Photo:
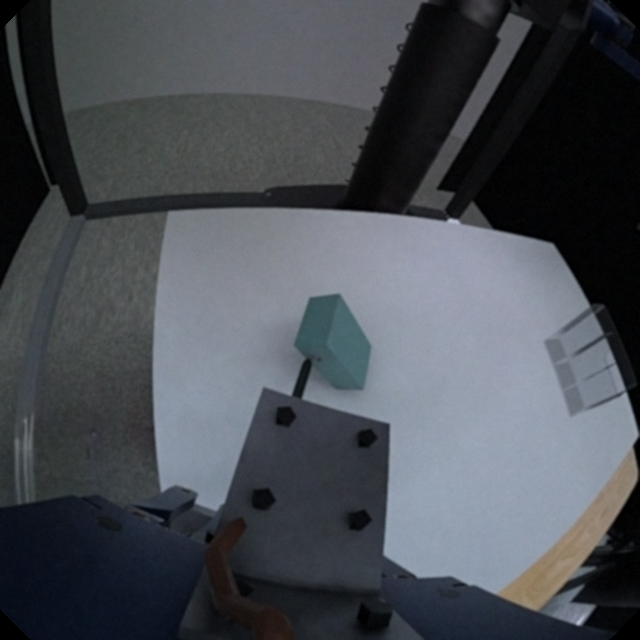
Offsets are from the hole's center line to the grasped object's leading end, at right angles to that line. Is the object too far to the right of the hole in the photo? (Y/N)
N
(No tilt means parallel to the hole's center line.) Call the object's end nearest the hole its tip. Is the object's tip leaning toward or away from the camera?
It's leaning away from the camera.
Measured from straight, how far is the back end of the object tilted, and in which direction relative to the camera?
9°, toward the camera
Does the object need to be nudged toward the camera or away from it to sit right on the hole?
Toward it
